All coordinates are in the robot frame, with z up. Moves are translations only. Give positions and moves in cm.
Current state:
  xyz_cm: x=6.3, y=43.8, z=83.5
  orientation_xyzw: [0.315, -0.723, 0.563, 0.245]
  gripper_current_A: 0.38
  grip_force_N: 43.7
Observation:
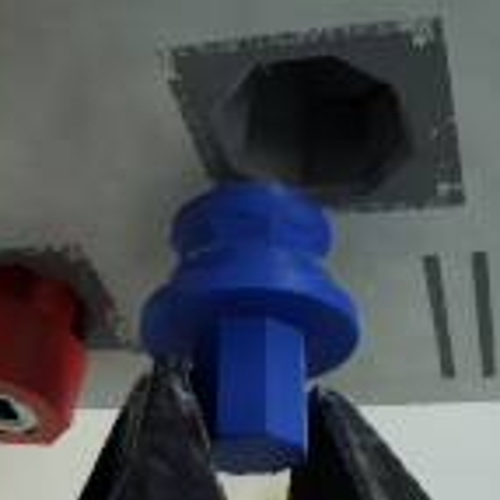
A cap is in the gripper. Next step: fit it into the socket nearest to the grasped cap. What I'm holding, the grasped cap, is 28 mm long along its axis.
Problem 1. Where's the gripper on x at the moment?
6.3 cm
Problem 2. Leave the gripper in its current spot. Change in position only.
x=0.0, y=0.0, z=0.0
